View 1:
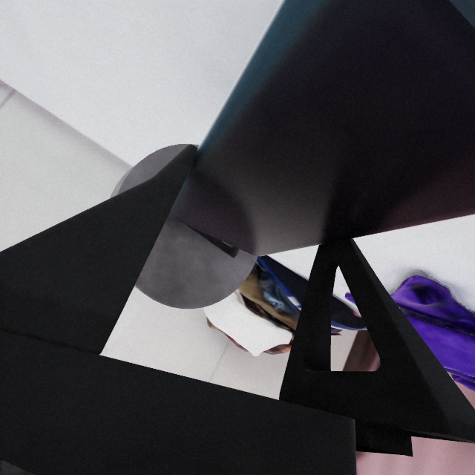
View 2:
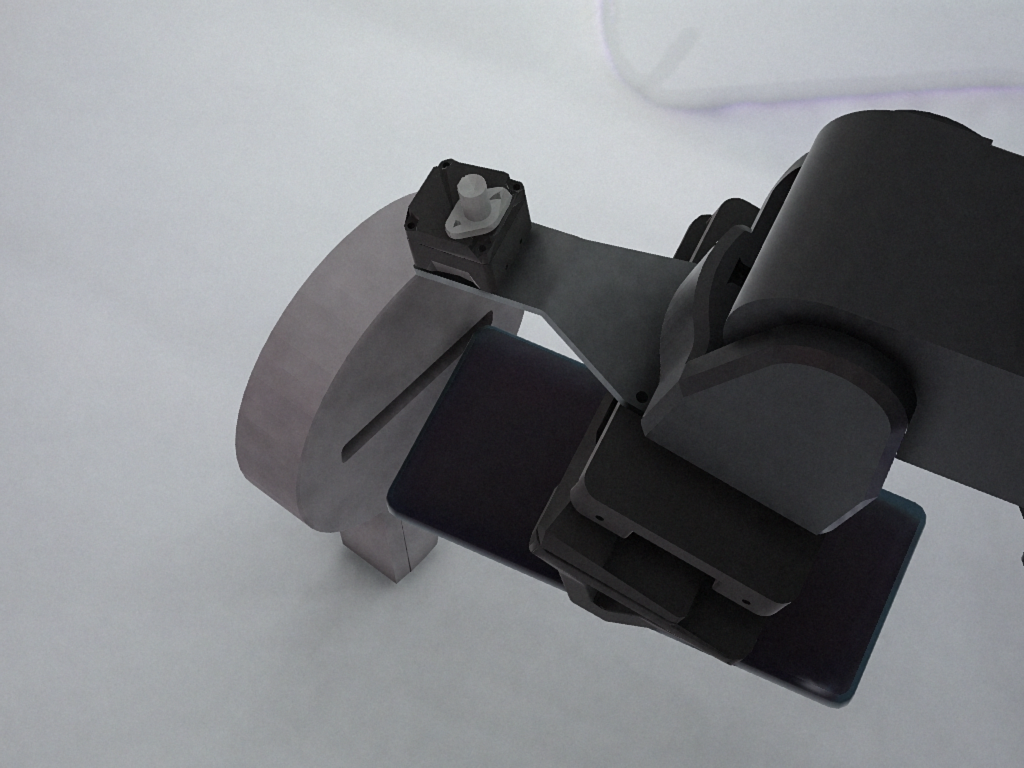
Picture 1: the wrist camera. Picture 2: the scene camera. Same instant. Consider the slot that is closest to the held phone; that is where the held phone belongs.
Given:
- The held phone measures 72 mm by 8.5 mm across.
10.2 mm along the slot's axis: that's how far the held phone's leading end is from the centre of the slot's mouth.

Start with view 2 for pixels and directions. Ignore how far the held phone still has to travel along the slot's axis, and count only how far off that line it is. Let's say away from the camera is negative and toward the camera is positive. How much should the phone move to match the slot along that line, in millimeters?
-2.7 mm
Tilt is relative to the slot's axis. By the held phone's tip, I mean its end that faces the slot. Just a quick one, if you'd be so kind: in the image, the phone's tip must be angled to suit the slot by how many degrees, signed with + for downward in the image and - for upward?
-11.8°
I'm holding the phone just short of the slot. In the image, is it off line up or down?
down
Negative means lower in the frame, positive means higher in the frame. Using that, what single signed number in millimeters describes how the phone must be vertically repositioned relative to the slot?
+5.1 mm
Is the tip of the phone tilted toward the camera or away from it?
toward
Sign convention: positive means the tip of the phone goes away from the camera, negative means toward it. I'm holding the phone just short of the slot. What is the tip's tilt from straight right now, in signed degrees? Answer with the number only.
-9.9
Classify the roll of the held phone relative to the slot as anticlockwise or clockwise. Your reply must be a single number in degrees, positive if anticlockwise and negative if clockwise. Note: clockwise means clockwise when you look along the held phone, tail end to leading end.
7.0
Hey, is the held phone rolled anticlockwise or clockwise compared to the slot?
Anticlockwise
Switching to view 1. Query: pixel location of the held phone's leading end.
[214, 231]
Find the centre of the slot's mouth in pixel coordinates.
[200, 227]
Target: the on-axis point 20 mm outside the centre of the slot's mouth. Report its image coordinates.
[215, 227]
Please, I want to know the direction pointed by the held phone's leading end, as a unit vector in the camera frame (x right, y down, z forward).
[-0.40, 0.16, 0.91]
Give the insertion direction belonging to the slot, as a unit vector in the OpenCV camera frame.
[-0.57, -0.03, 0.82]
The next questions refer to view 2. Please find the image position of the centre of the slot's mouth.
[418, 385]
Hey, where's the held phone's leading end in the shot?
[431, 413]
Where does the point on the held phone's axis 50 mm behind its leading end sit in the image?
[576, 475]
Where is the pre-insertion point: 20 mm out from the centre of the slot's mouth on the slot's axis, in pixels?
[467, 419]
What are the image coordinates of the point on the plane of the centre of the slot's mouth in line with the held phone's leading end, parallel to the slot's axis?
[406, 396]
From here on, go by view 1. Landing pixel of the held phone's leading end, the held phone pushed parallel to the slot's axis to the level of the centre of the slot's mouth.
[207, 231]
